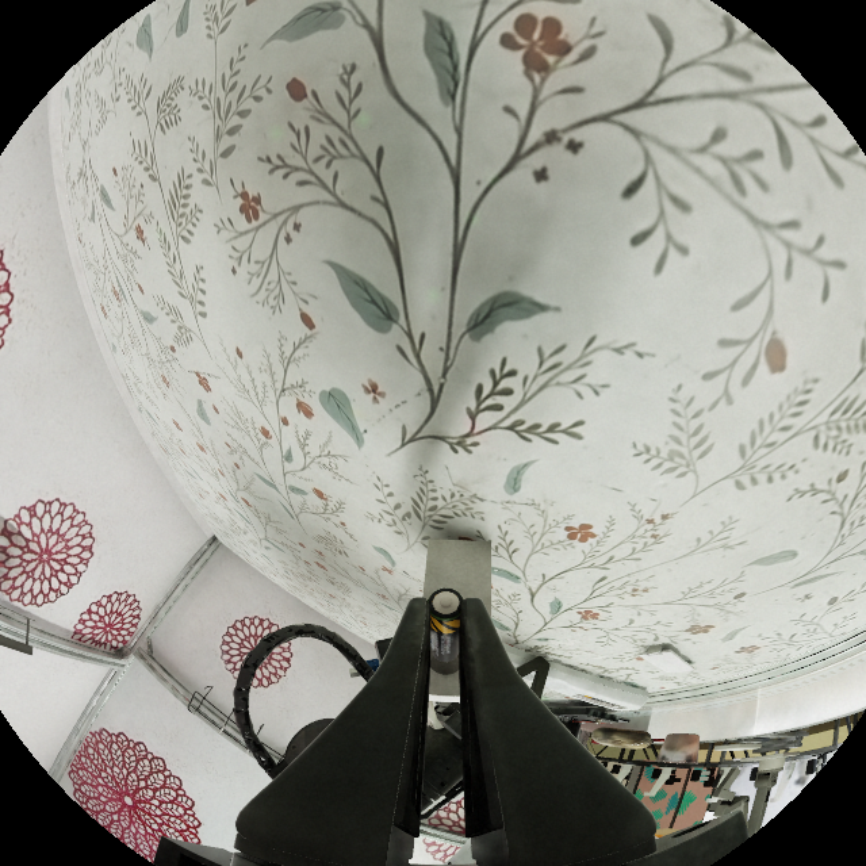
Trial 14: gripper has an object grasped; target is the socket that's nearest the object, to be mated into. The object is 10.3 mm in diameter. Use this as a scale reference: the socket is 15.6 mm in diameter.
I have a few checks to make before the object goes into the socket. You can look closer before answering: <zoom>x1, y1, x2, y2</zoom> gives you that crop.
<zoom>360, 590, 500, 730</zoom>
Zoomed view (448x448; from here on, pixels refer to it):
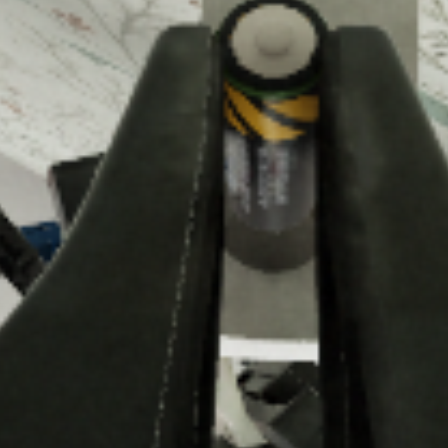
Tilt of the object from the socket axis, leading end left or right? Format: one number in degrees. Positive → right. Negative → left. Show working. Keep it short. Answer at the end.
Leading end at x=272, y=194
30 mm back along its center line: x=273, y=98
If it were straight, that would be at x=276, y=134
The difference has a component of 2.0 px left
At about 10.42 px/mm, that's 2.0 / 10.42 = 0.2 mm
Its tail end leans asin(0.2 / 30) = 0° that way
=> 0
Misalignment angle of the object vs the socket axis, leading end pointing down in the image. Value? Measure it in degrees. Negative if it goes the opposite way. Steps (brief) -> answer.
Leading end at x=272, y=194
30 mm back along its center line: x=273, y=98
If it were straight, that would be at x=276, y=134
The difference has a component of 36.5 px up in the image
At about 9.66 px/mm, that's 36.5 / 9.66 = 3.8 mm
Its tail end leans asin(3.8 / 30) = 7° that way, so its leading end points down in the image
=> 7
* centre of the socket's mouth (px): x=273, y=217
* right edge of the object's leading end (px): x=315, y=193
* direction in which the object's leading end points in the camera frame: [0.03, 0.81, 0.59]
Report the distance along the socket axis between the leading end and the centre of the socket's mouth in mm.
Unclear from nearly end-on: roughly 7 to 24 mm. A look from the side would settle it.
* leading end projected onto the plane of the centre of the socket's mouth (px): x=271, y=216
